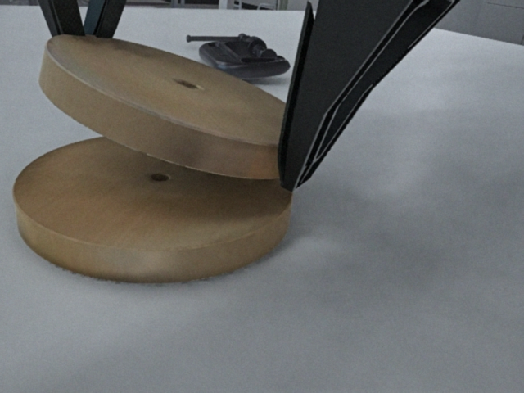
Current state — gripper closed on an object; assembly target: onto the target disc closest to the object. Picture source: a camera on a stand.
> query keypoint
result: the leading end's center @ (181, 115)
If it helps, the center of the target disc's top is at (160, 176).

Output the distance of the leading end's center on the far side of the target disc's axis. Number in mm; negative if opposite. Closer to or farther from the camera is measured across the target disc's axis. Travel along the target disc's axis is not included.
9.8
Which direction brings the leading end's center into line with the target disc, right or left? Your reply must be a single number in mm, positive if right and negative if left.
-6.6
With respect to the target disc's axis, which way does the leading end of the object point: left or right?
Left
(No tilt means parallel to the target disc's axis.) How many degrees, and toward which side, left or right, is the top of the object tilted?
15 degrees, right
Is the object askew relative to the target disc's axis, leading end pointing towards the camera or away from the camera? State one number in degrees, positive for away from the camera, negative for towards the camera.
0
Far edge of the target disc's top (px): (163, 131)
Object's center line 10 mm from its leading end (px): (190, 87)
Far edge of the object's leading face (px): (179, 83)
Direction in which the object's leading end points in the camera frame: [-0.35, 0.86, 0.37]
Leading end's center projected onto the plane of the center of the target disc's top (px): (180, 165)
